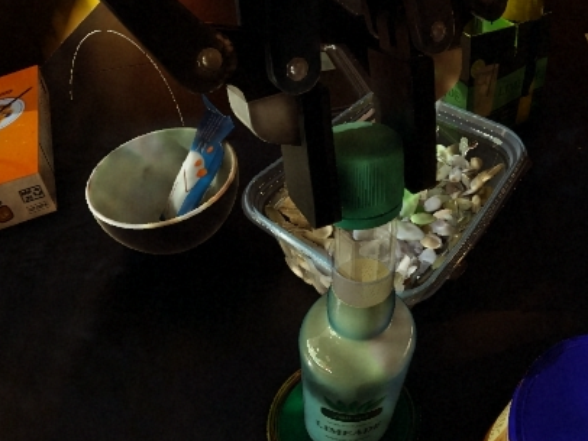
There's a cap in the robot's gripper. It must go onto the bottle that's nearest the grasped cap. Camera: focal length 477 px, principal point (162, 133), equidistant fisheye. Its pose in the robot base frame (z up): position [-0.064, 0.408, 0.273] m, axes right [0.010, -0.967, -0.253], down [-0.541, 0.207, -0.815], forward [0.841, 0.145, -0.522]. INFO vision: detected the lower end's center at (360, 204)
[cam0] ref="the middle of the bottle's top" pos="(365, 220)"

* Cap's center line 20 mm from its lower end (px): (357, 142)
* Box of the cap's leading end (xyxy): [318, 182, 402, 230]
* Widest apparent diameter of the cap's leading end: 84 px
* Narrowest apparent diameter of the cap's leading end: 48 px
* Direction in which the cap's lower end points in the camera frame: [0.24, 0.90, 0.37]
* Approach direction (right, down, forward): [0.25, 0.81, 0.52]
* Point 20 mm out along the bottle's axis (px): (367, 169)
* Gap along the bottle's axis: 7.4 mm
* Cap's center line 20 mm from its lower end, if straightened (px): (360, 149)
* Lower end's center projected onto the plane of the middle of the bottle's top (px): (360, 222)
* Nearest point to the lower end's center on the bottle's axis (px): (366, 203)

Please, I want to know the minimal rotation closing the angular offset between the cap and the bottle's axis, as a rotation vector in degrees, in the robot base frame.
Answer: [0, -10, 0]

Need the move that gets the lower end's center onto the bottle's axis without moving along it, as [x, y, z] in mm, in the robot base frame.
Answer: [0.0, -1.7, 0.0]

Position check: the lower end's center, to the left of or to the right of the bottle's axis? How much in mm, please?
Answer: Left, 1.7 mm

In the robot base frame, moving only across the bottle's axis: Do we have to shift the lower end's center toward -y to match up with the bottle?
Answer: Yes

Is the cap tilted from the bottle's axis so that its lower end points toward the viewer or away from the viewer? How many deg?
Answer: Toward, 9.8°

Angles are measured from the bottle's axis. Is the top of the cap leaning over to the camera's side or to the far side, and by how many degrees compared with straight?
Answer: To the far side, 9.8 degrees.

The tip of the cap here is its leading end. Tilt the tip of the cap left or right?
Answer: Left

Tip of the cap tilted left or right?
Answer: Right
